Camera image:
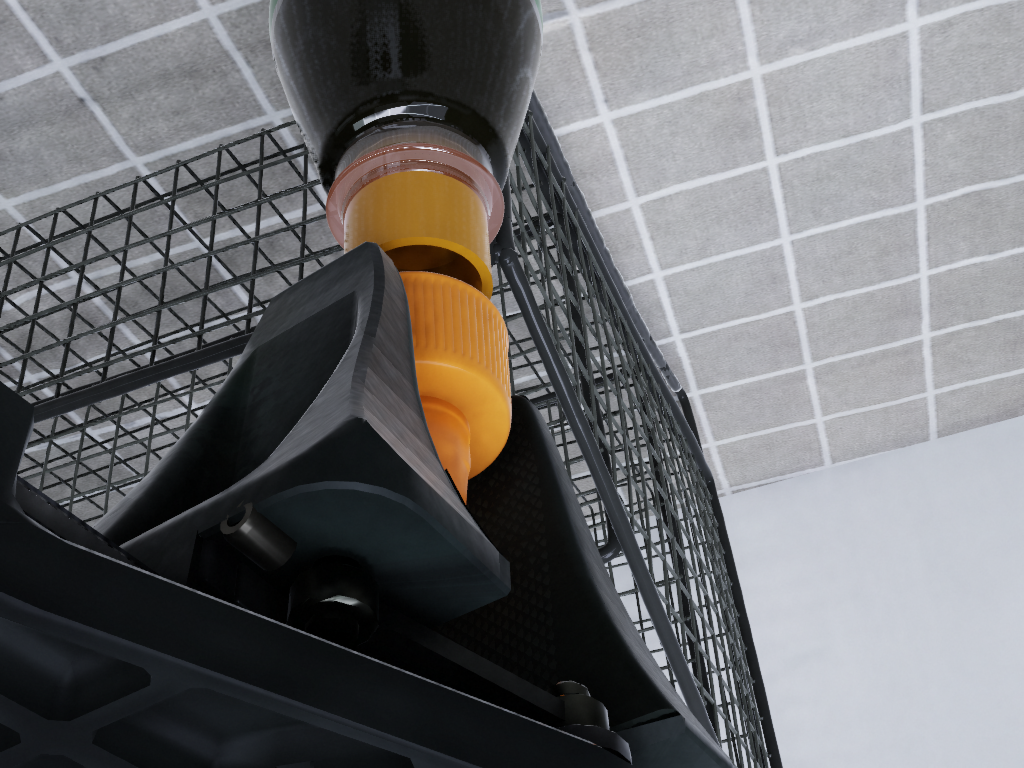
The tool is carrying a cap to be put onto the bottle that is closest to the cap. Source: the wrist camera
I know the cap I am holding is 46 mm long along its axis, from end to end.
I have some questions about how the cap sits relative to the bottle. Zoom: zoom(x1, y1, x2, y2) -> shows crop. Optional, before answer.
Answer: zoom(270, 170, 550, 450)
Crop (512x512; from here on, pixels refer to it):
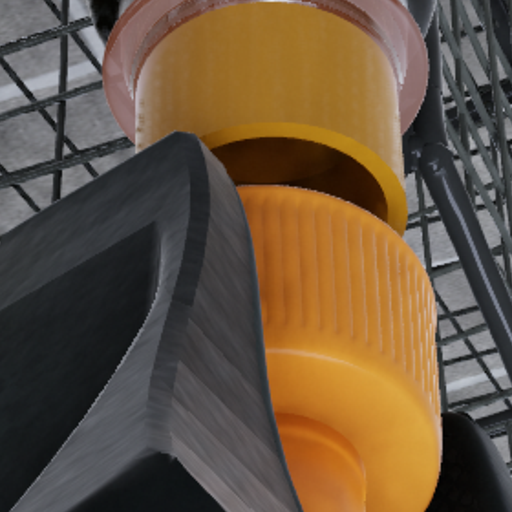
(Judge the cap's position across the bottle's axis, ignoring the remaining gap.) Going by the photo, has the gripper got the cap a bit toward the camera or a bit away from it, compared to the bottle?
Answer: A bit away from the camera, 2.3 mm.
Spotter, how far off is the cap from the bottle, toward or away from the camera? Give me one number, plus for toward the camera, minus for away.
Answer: -2.3 mm
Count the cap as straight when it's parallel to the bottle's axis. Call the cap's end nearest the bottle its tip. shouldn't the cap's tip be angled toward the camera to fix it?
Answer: yes
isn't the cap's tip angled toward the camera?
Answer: no
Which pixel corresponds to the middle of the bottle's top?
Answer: (272, 219)
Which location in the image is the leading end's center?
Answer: (259, 322)
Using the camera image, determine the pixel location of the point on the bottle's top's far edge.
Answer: (275, 308)
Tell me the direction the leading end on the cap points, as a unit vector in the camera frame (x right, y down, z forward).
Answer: [-0.10, -0.68, 0.73]
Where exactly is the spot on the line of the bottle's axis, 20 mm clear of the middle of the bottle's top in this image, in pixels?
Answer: (280, 390)
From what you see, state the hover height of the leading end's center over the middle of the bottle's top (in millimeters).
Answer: 10.3 mm
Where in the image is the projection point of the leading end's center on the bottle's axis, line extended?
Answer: (276, 305)
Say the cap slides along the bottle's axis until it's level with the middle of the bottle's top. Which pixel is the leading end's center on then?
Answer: (256, 237)
